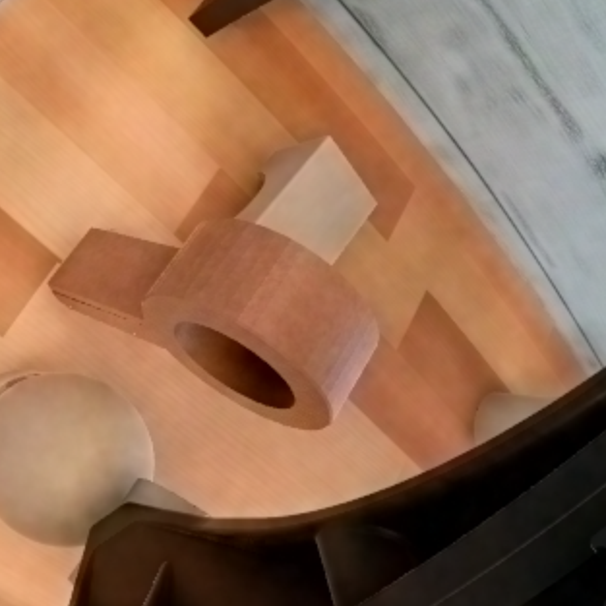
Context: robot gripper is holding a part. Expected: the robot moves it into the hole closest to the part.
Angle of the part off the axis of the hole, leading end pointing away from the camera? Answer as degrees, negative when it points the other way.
1.1
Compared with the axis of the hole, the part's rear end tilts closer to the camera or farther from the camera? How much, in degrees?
1.1° closer
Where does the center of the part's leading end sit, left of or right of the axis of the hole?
Right
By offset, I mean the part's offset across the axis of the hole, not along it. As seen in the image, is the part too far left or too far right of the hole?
Too far right
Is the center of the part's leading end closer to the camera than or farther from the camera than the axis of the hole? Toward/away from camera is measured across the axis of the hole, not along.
Farther
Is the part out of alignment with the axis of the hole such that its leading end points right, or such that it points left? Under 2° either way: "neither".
neither
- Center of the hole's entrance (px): x=233, y=367
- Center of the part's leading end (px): x=190, y=512
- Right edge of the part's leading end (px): x=243, y=547
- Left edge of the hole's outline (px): x=173, y=328
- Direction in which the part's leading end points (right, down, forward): [0.55, -0.76, 0.35]
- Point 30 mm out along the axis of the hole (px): x=159, y=475
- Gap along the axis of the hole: 32.2 mm
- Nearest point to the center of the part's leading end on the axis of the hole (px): x=153, y=484
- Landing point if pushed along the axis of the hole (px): x=265, y=399
